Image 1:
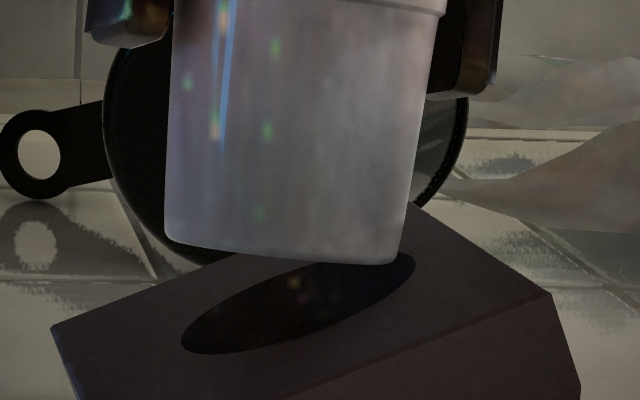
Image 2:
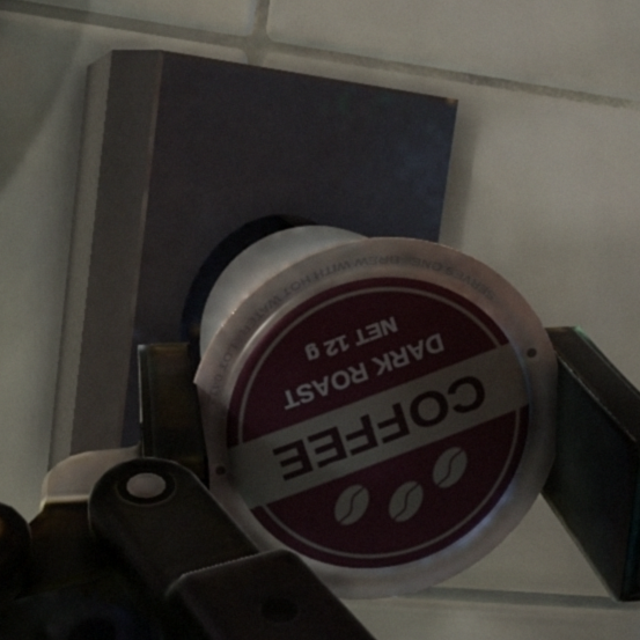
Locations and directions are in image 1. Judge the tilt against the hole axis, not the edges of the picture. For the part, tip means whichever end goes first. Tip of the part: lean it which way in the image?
Right

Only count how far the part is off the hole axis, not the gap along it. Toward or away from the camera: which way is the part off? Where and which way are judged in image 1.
Toward the camera

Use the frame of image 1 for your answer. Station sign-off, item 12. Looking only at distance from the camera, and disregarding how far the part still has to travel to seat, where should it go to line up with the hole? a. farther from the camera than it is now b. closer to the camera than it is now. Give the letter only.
a

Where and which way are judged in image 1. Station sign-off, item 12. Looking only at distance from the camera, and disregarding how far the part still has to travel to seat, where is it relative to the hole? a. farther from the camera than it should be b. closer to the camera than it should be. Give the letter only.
b

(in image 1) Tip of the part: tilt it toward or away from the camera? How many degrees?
Away, 10°

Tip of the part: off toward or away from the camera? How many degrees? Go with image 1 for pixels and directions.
Toward, 10°
